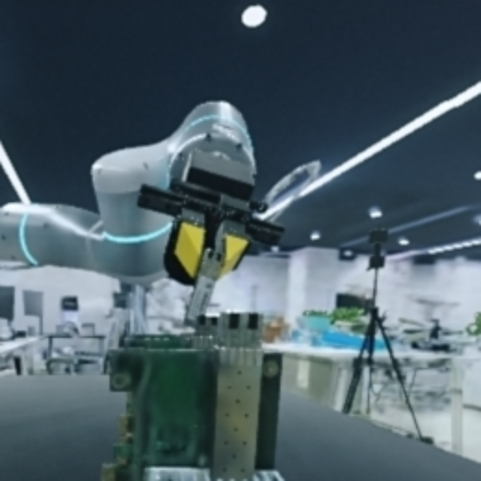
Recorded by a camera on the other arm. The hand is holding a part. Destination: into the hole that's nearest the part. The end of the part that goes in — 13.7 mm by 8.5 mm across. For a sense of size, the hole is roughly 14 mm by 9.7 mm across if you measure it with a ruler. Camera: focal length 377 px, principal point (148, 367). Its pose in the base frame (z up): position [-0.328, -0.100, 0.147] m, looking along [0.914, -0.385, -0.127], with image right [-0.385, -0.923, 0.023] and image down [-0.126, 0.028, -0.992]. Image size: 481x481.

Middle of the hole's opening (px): (191, 332)
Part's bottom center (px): (190, 326)
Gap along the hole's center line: 4.4 mm
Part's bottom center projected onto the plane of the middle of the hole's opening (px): (190, 332)

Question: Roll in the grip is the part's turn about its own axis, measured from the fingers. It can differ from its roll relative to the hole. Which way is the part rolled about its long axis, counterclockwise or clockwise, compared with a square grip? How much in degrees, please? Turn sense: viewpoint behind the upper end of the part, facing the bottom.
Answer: Unclear from this view: probably between 36° clockwise and 12° counterclockwise. A closer look or another angle would help.

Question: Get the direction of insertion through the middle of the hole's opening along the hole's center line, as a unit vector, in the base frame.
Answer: [0.00, 0.00, -1.00]

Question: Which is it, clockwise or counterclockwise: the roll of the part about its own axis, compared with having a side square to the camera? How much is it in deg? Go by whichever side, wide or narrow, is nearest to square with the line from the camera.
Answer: Can't tell exactly from this view: probably between 4° clockwise and 44° counterclockwise. I'd look again from closer, or from another side.

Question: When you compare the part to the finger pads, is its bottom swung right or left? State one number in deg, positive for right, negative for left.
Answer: 0

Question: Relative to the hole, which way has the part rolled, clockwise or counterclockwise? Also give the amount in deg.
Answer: Can't tell exactly from this view: probably between 28° clockwise and 19° counterclockwise. I'd look again from closer, or from another side.

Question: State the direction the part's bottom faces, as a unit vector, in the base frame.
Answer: [0.31, 0.13, -0.94]

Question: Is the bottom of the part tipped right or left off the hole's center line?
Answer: Left

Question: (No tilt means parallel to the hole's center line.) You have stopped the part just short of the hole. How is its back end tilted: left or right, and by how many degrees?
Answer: Right, 16°

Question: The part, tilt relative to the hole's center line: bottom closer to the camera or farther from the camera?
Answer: Farther

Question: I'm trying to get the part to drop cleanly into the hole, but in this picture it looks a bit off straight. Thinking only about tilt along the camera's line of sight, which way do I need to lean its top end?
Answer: Away from the camera
